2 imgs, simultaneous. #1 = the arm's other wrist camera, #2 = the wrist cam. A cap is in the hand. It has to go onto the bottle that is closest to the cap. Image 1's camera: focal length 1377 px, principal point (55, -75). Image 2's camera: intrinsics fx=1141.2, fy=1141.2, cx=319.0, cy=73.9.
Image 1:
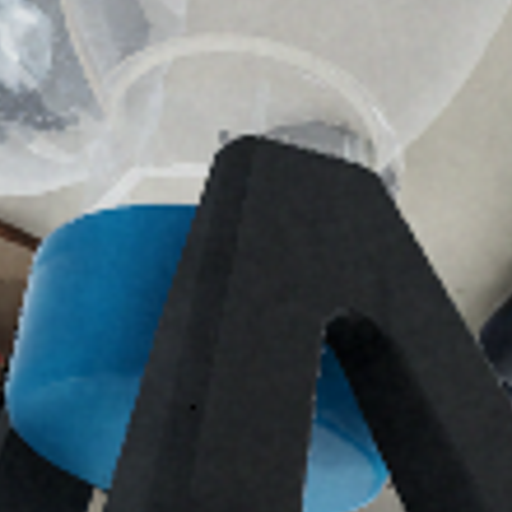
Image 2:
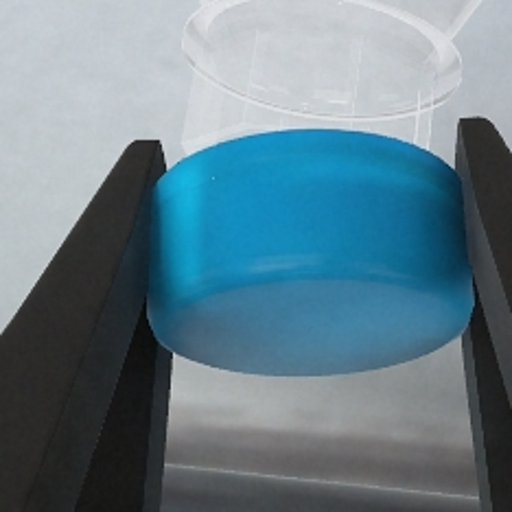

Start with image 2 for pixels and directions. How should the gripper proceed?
Swing the cap's tail end 9° to the left and 8° away from the viewer, pivoting on its leading end. Shift the cap 1 mm to the left. Then guide it straight on.
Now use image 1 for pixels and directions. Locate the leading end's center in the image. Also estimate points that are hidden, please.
(214, 296)
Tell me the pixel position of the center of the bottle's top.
(221, 263)
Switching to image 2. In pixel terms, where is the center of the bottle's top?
(305, 171)
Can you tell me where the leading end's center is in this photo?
(307, 201)
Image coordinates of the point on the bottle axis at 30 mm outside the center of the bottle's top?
(265, 466)
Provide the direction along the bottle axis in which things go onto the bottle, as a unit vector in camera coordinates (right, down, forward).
[0.13, -0.91, 0.40]
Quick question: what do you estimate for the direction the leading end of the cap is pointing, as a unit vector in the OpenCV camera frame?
[-0.03, -0.85, 0.52]
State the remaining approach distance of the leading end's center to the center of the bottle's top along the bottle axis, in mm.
3 mm
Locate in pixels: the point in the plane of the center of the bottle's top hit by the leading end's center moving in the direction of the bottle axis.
(311, 171)
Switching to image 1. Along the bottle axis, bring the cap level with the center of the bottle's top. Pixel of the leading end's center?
(219, 267)
